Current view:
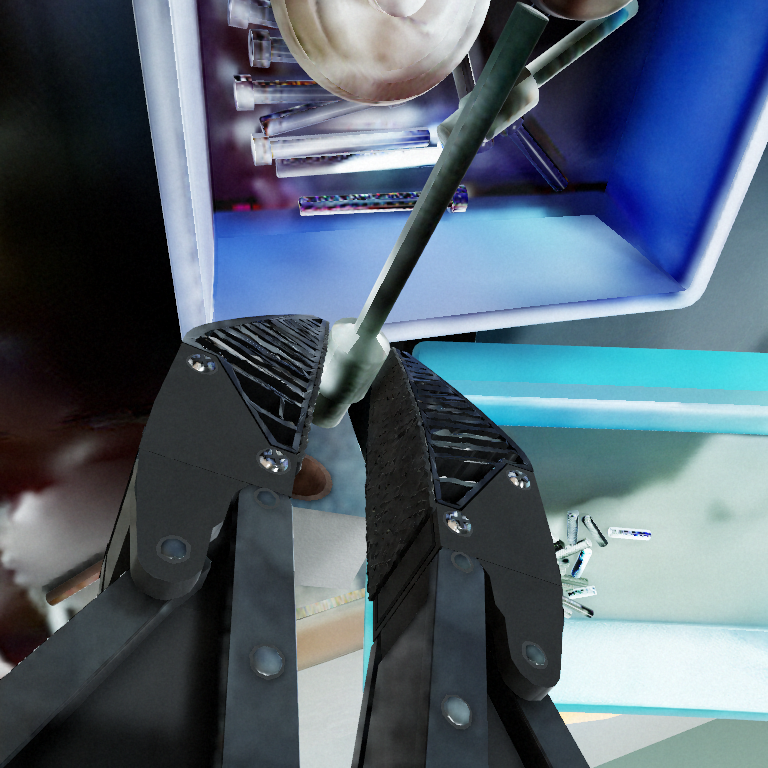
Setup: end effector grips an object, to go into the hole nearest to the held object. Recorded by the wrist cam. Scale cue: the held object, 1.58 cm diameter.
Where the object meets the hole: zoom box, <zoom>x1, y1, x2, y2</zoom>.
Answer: <zoom>180, 180, 520, 520</zoom>
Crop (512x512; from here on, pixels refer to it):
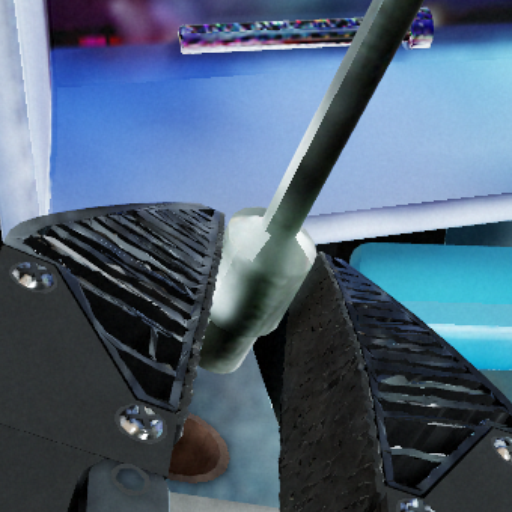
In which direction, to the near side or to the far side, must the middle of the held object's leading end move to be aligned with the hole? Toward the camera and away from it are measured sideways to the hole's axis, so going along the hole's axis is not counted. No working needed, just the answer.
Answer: near side
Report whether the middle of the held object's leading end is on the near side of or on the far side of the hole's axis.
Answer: far side
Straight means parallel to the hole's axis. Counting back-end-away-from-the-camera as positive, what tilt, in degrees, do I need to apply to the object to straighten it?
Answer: 15.7 degrees
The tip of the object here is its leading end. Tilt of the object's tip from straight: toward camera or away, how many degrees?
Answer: Away, 15.7°
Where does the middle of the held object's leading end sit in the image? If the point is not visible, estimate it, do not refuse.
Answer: x=214, y=350
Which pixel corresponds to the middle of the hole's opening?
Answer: x=174, y=441
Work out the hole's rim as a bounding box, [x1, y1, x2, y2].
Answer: [127, 409, 219, 476]
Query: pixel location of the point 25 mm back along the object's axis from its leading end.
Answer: x=262, y=260
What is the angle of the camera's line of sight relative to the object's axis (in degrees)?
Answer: 44.5
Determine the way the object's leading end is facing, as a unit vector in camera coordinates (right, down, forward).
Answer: [-0.39, 0.65, 0.65]
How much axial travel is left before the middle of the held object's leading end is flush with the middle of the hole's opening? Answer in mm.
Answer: 20.5 mm
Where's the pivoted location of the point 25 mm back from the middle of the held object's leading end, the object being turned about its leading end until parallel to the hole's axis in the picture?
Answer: x=265, y=239
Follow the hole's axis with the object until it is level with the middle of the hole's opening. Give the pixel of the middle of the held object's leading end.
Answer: x=177, y=432
